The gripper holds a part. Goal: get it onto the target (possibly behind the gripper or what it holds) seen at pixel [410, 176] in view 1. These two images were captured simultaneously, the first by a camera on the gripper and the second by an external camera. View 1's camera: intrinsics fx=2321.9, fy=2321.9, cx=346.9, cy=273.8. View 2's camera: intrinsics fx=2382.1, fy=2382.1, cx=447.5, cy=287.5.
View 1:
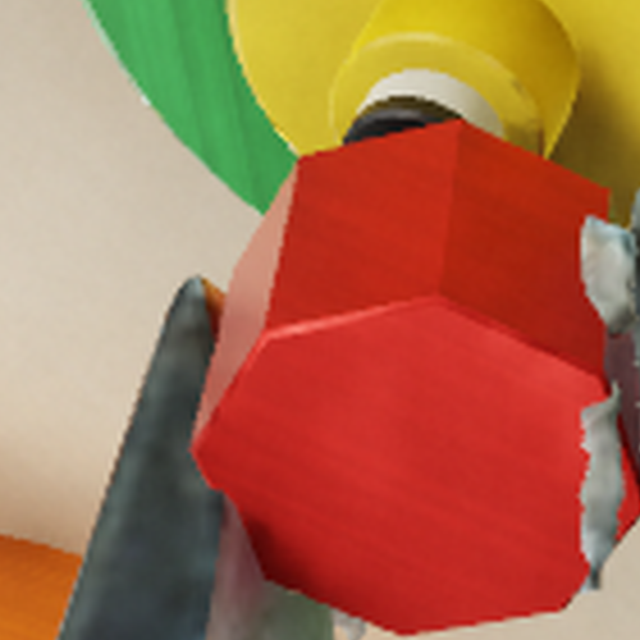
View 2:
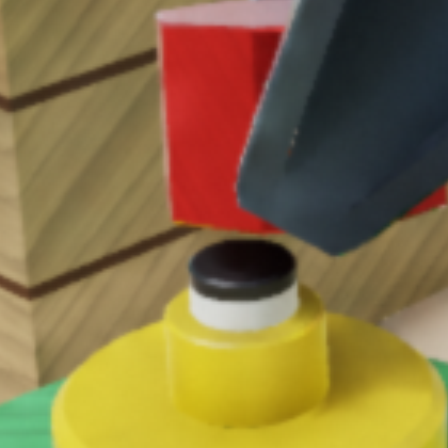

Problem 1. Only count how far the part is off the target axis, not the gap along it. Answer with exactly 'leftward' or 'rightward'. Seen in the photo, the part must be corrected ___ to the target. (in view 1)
leftward
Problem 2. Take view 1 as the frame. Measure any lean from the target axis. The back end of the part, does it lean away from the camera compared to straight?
No
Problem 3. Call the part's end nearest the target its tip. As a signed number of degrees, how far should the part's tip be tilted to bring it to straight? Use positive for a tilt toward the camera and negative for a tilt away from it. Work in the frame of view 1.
+7.8°
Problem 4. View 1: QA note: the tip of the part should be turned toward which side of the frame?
Right
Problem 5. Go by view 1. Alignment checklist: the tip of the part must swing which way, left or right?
right
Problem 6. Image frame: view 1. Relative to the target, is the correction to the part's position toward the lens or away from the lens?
Toward the lens
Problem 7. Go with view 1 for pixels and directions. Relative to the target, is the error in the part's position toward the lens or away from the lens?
Away from the lens
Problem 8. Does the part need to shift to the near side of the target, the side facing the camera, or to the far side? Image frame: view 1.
near
